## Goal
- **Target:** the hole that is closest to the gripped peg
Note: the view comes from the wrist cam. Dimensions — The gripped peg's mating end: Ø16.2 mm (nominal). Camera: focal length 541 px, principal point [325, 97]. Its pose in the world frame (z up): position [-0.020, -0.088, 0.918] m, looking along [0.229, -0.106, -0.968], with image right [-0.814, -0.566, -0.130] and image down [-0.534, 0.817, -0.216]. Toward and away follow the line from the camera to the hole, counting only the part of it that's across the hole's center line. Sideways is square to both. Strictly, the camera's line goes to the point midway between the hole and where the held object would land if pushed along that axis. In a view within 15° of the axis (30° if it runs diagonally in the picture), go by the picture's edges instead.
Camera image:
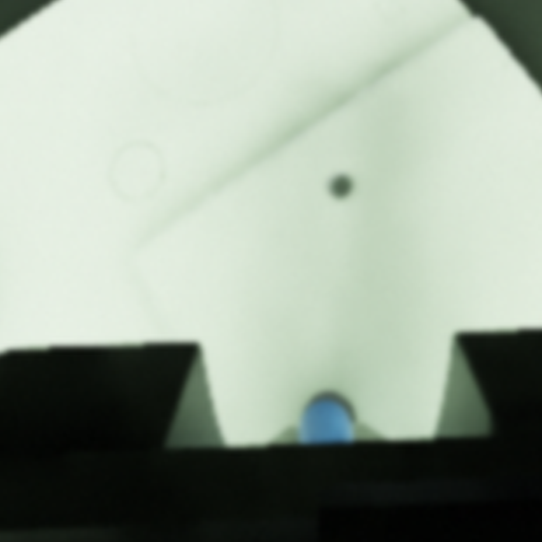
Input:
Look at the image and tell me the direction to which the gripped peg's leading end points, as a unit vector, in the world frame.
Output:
[0.11, 0.08, -0.99]
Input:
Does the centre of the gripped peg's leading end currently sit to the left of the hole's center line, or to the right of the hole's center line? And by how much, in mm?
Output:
Left, 0.5 mm
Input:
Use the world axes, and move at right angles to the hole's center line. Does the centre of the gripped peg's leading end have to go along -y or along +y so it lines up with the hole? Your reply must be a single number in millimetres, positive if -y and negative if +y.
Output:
0.6
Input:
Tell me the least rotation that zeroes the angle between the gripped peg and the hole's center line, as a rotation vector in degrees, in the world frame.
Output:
[-4, 7, 0]
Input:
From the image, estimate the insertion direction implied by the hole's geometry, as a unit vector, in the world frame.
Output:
[0.00, 0.00, -1.00]
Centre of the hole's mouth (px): [329, 420]
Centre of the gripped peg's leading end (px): [325, 427]
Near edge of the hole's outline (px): [338, 393]
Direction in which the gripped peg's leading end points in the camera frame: [-0.01, 0.22, 0.98]
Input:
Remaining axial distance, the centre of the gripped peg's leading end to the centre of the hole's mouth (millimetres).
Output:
Unclear from this far: probably 0 to 8 mm. A closer look would help.
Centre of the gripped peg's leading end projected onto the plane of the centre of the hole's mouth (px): [327, 421]
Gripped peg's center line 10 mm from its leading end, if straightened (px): [320, 440]
